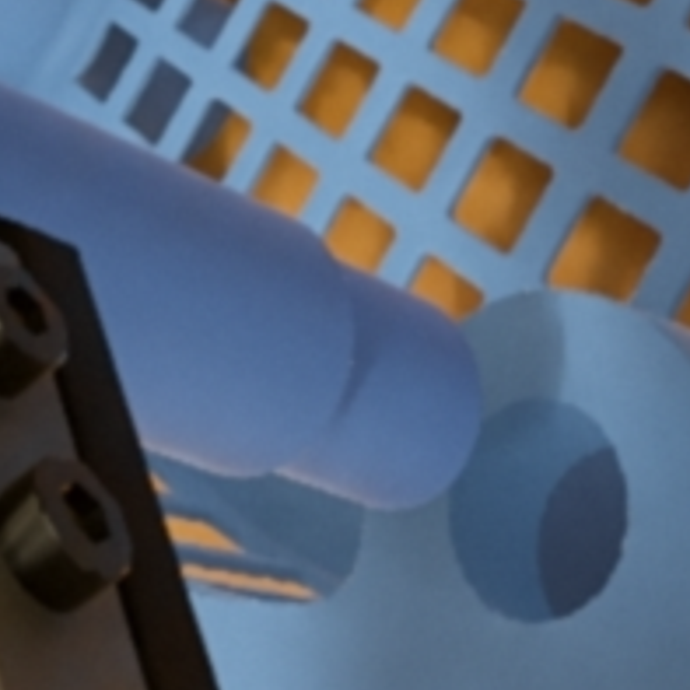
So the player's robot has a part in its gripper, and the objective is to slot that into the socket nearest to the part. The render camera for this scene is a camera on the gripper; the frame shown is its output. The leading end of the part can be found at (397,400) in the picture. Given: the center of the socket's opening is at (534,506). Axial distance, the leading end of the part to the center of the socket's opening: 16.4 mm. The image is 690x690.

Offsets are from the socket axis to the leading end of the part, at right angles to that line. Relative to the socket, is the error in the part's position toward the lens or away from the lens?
Away from the lens
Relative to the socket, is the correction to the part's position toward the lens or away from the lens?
Toward the lens
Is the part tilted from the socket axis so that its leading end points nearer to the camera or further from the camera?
Further
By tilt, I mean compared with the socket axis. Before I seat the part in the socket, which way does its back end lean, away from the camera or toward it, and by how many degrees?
Toward the camera, by 8 degrees.
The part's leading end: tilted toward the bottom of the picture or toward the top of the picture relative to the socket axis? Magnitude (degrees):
Up, 3°
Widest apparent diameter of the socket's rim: 224 px
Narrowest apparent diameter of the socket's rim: 177 px
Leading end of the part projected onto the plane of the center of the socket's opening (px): (525,464)
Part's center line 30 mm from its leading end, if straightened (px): (141,272)
